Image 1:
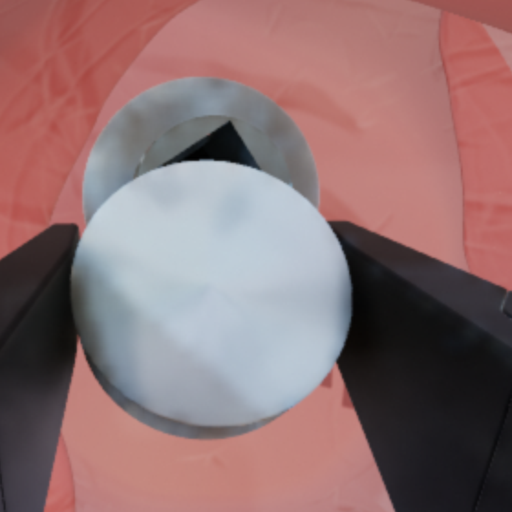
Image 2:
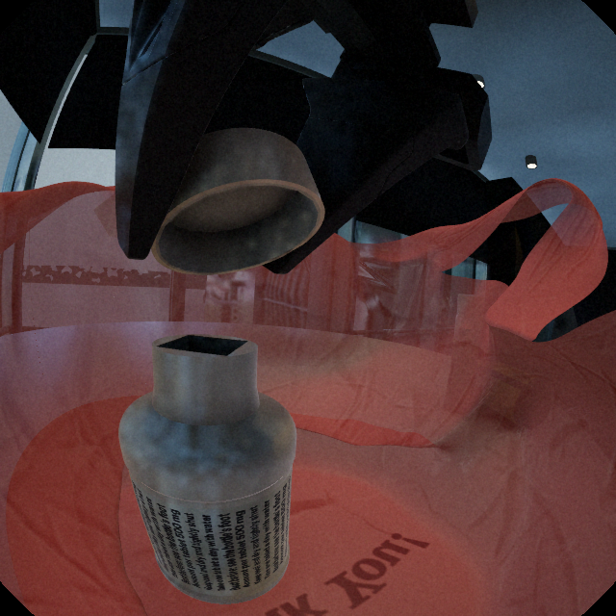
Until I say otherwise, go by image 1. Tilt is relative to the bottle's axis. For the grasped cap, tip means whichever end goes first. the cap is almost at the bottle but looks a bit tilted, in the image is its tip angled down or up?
its tip is angled down.

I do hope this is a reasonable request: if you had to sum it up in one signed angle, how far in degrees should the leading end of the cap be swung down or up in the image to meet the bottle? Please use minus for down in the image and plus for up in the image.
+25°

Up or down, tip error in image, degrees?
Down 25°

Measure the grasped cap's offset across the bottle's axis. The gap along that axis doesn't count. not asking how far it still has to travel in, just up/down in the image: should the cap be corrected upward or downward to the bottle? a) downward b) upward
b

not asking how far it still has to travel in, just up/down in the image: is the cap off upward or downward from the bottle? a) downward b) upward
a

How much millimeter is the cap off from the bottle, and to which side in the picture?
4.9 mm to the left

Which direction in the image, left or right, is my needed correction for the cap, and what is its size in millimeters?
Right, 4.9 mm

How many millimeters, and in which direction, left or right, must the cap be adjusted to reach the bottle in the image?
4.9 mm, right
